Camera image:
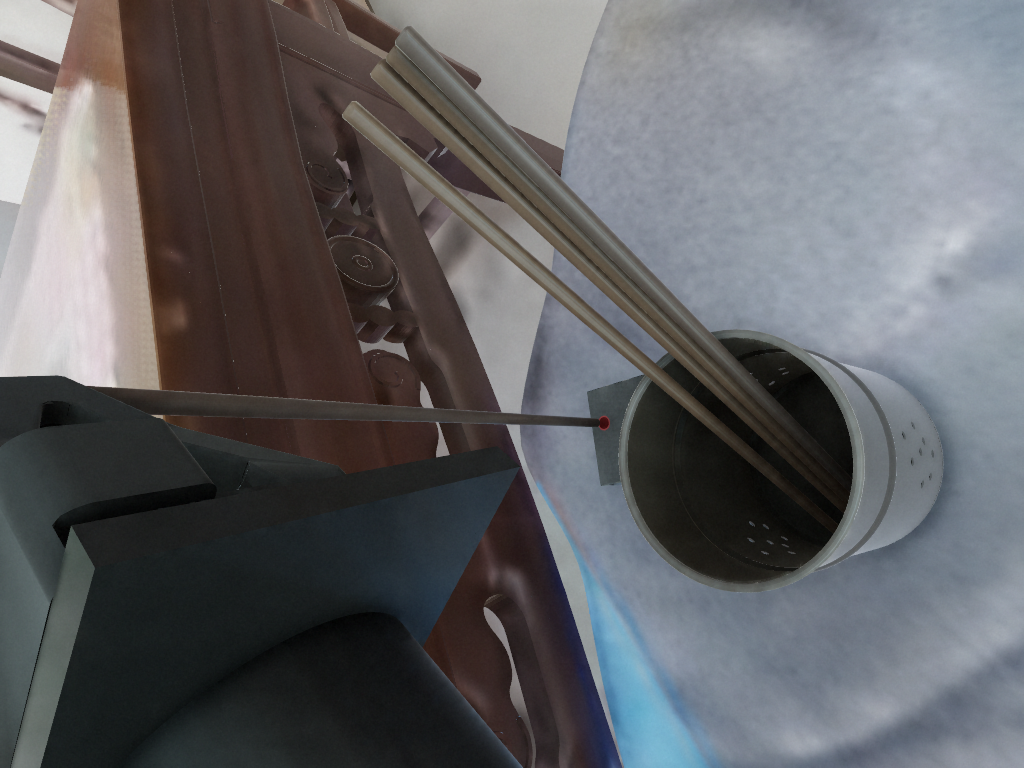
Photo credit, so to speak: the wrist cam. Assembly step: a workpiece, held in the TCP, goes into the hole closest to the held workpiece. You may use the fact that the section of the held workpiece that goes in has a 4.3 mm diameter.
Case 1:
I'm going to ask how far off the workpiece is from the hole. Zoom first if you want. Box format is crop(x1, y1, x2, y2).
crop(530, 380, 630, 480)
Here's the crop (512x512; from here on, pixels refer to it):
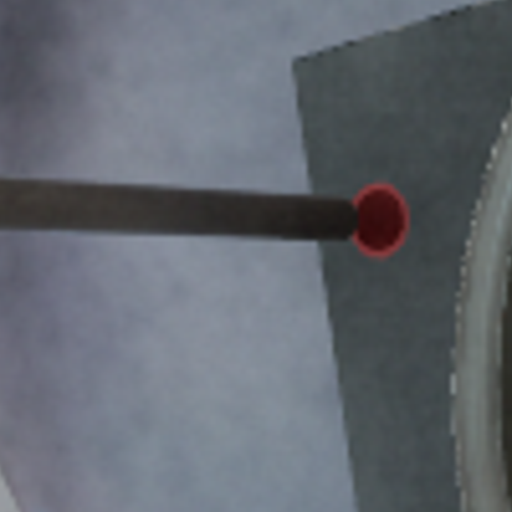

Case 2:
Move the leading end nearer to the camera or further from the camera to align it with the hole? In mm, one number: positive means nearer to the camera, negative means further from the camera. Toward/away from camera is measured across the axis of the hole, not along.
-3

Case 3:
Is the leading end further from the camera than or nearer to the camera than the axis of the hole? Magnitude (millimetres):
Nearer, 3 mm

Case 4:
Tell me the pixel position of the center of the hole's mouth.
[378, 220]

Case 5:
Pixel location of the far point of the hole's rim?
[354, 219]

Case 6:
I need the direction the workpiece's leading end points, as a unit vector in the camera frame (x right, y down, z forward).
[0.72, 0.07, 0.70]

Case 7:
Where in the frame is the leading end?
[346, 219]

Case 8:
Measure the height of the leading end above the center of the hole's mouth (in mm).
8 mm

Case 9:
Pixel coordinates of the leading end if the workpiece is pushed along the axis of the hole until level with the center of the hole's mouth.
[402, 222]

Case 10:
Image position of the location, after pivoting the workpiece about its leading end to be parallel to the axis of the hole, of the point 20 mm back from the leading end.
[193, 210]
